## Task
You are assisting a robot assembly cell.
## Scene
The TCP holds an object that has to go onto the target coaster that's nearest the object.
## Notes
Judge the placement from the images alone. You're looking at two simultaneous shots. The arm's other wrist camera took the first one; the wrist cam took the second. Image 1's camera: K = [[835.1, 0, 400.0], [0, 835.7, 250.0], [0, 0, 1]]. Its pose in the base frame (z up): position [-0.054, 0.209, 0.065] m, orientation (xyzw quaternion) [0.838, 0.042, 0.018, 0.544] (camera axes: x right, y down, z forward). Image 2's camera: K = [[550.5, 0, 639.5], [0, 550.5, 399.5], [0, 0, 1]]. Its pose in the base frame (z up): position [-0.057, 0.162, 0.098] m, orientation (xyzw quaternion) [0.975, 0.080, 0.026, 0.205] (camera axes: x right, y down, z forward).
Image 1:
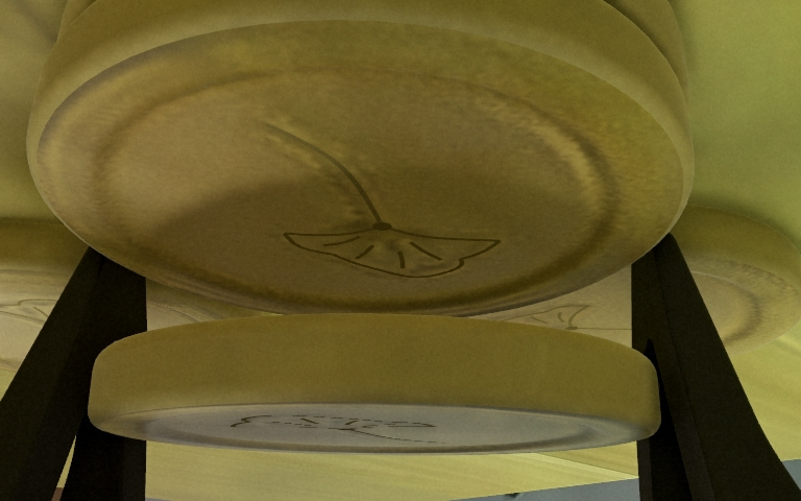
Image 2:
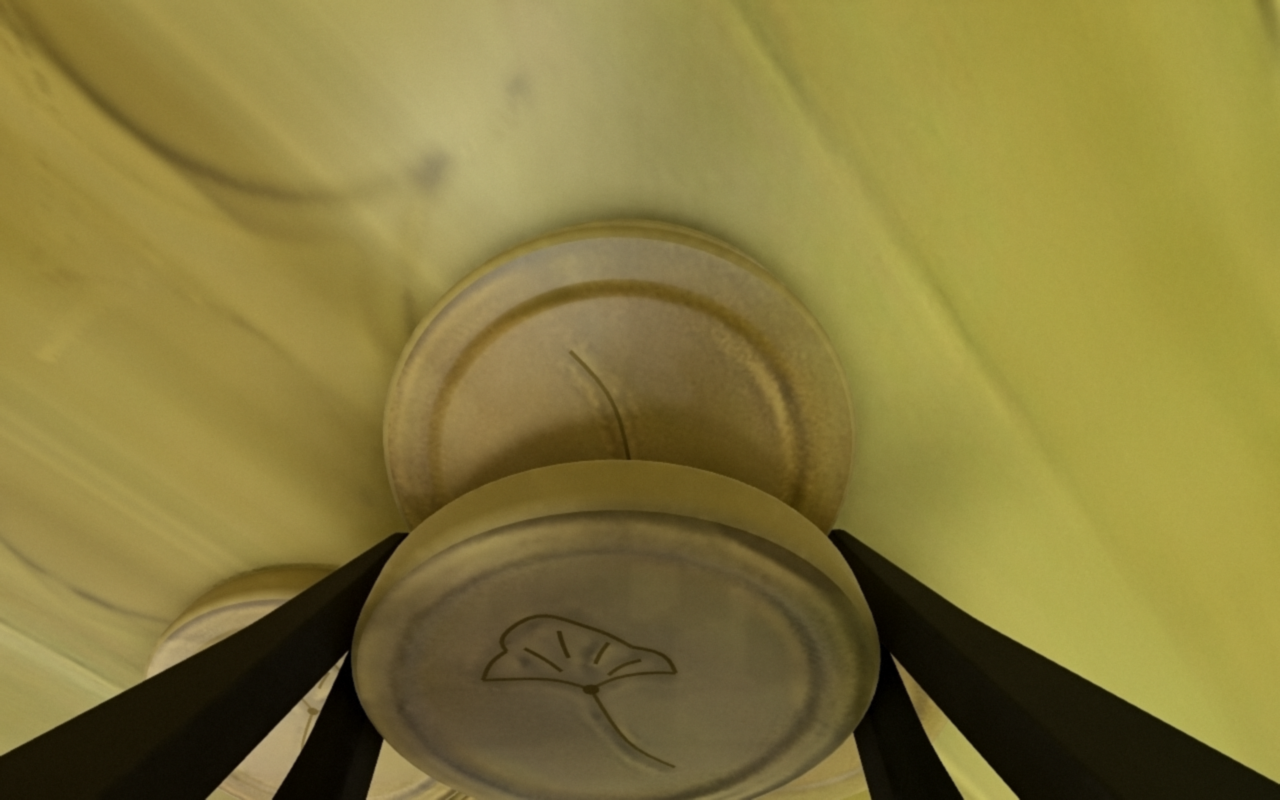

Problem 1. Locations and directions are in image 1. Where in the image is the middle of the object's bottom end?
[377, 373]
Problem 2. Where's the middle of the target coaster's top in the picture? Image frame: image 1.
[364, 221]
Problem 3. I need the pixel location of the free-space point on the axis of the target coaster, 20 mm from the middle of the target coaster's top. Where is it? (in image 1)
[358, 376]
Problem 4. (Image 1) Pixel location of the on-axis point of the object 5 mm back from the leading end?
[376, 407]
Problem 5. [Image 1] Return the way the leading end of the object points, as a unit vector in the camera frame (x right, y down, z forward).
[0.01, -0.95, 0.30]
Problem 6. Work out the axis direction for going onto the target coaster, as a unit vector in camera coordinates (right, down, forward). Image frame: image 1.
[0.02, -0.91, 0.41]
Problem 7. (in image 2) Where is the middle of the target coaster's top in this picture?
[622, 473]
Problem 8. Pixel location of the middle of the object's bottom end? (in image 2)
[619, 648]
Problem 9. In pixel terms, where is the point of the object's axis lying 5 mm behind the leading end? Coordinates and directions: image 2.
[618, 676]
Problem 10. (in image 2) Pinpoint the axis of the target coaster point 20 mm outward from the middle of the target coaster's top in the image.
[620, 552]
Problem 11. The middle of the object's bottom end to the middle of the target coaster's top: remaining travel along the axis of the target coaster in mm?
12.2 mm
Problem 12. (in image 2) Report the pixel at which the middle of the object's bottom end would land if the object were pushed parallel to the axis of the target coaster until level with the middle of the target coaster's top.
[620, 595]
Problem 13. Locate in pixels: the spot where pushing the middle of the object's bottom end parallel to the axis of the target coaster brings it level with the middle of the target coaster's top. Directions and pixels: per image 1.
[379, 296]
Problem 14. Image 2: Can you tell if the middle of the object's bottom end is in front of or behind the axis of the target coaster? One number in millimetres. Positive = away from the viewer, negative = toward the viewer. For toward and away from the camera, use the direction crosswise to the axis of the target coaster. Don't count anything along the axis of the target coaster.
+26.3
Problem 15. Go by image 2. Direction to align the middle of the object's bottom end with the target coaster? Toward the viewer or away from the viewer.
toward
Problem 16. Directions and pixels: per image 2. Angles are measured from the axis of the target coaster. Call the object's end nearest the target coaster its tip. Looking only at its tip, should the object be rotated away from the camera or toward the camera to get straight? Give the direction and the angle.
Away from the camera, 6°
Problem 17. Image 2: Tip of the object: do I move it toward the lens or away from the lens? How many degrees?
Away from the lens, 6°
